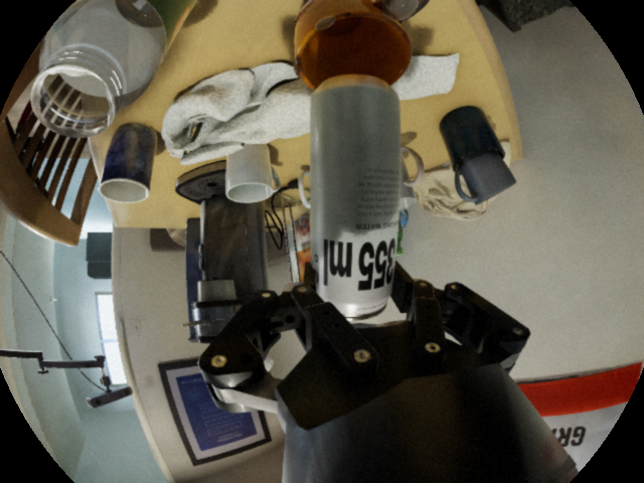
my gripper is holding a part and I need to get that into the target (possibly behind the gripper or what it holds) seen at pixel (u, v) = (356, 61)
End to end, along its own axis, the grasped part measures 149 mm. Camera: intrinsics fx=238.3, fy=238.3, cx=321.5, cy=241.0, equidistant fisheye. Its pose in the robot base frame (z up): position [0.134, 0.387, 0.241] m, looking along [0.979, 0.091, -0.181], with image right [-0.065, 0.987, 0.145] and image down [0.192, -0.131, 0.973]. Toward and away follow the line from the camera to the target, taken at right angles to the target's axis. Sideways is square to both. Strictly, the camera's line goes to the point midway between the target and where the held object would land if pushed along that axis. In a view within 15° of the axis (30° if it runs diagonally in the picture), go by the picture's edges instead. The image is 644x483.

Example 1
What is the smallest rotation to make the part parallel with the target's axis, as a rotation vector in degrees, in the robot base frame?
[-6, -26, 0]

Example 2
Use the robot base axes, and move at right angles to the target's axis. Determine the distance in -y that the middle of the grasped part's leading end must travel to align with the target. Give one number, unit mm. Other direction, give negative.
-7.3

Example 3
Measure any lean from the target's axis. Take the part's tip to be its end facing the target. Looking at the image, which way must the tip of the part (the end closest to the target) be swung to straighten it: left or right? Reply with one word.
left

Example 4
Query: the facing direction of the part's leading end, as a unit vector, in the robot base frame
[-0.43, 0.11, -0.90]

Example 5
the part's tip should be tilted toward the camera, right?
no

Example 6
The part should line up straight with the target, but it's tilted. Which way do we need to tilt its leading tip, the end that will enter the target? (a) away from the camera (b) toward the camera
a

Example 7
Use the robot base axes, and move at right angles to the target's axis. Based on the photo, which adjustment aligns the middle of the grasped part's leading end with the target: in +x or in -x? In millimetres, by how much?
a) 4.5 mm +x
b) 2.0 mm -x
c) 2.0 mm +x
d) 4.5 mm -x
b
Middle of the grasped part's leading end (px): (354, 87)
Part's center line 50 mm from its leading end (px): (355, 159)
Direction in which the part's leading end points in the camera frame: [0.00, -0.97, -0.25]
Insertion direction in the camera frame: [-0.15, -0.97, 0.18]
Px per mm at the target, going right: 1.4
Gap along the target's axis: 28.7 mm
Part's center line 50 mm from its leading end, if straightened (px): (373, 147)
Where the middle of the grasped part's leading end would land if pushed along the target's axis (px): (345, 62)
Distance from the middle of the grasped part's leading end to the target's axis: 7.6 mm
